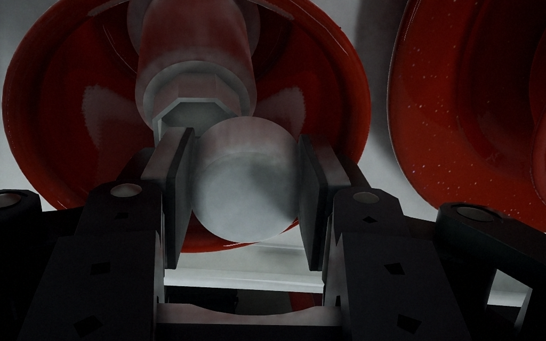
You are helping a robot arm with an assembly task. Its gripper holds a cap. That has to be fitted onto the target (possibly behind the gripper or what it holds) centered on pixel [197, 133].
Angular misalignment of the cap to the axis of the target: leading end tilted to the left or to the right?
Right

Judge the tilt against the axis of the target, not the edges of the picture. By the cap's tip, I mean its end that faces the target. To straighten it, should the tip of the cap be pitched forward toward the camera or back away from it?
The tip should be pitched forward toward the camera.

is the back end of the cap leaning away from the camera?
no

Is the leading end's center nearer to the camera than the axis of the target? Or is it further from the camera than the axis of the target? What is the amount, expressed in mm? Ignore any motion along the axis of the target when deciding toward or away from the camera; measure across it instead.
Further, 6.3 mm
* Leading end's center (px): [247, 169]
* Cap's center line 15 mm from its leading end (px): [247, 197]
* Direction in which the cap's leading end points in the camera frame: [-0.05, -0.47, 0.88]
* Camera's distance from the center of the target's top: 12.9 cm
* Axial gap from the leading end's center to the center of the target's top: 9.9 mm
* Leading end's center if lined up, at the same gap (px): [197, 156]
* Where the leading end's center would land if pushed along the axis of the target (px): [243, 146]
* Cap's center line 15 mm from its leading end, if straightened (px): [252, 209]
